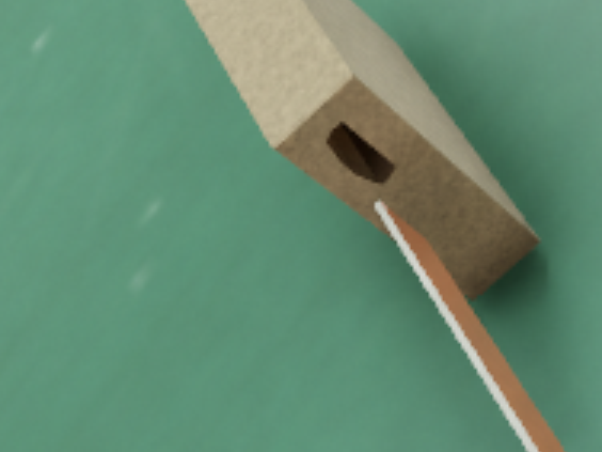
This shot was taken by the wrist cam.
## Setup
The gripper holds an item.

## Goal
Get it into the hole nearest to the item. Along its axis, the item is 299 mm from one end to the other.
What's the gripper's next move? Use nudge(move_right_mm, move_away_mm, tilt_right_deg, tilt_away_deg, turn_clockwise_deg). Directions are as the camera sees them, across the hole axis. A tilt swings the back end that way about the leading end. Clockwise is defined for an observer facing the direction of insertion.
nudge(0.1, -3.1, 1, 5, 0)
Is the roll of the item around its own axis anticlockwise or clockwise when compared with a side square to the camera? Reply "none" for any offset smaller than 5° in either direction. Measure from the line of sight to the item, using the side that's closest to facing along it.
anticlockwise
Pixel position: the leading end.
[400, 222]
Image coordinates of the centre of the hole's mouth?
[359, 157]
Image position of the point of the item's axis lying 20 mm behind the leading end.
[459, 321]
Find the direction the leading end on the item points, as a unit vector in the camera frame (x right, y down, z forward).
[-0.41, -0.62, 0.67]
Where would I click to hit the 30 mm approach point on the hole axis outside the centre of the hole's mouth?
[457, 309]
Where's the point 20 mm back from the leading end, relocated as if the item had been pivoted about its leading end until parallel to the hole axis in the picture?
[468, 326]
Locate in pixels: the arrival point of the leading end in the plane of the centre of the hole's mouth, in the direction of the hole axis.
[368, 172]
